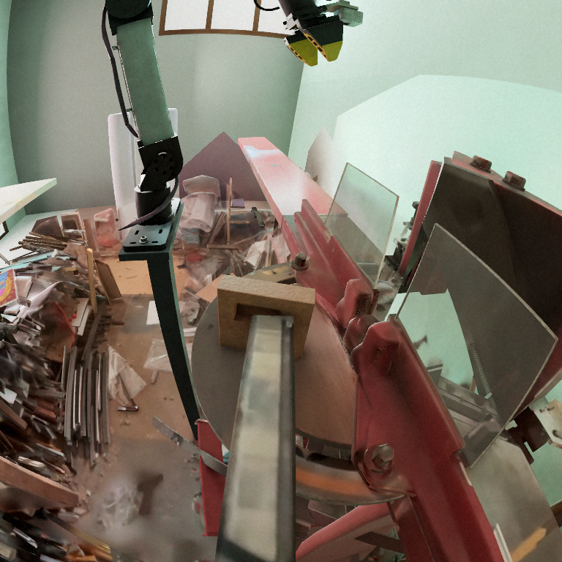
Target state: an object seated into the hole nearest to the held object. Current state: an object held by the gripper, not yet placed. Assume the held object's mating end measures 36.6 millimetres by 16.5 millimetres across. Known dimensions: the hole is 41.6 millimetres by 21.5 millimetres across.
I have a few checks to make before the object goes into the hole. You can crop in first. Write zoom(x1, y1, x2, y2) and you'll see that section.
zoom(150, 280, 370, 500)
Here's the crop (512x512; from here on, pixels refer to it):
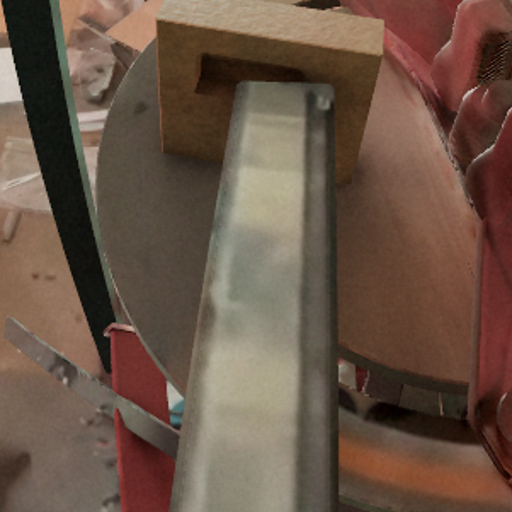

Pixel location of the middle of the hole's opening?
[248, 81]

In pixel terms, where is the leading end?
[283, 99]

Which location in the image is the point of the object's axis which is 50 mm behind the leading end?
[286, 201]

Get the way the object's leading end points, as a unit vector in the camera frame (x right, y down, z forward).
[-0.04, -0.52, 0.85]

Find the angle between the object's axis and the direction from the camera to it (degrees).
40 degrees

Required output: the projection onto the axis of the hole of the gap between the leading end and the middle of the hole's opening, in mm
5 mm

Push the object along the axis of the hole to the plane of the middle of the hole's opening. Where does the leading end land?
[285, 89]

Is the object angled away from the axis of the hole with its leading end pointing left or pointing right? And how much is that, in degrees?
Left, 8 degrees

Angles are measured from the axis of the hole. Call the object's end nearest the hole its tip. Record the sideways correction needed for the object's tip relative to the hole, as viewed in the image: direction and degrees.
Right, 8°

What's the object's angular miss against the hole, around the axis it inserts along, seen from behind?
2 degrees counterclockwise

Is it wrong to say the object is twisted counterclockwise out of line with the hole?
No

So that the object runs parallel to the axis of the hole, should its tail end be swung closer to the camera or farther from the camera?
Farther

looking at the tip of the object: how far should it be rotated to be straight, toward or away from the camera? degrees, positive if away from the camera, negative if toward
-6°

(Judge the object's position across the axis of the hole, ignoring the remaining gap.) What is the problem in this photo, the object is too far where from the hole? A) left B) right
B

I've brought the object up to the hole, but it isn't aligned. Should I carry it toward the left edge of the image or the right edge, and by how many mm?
The left edge, 15 mm
